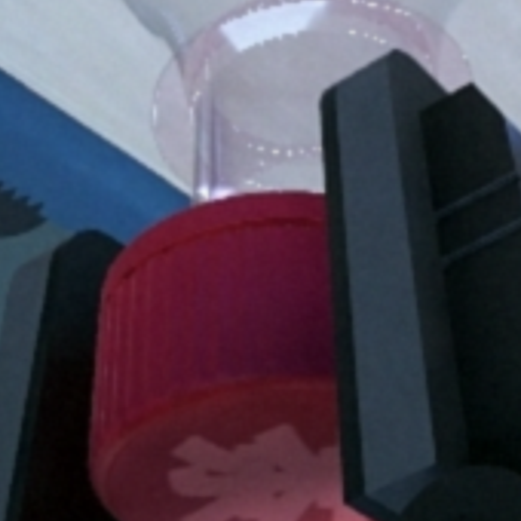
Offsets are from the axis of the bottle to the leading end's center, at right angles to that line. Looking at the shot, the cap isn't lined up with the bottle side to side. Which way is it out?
Left
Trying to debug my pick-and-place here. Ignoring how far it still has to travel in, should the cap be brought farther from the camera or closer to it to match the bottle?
Farther
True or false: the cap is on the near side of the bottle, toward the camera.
True
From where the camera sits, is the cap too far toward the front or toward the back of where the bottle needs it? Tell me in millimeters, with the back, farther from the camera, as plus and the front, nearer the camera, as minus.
-2.9 mm
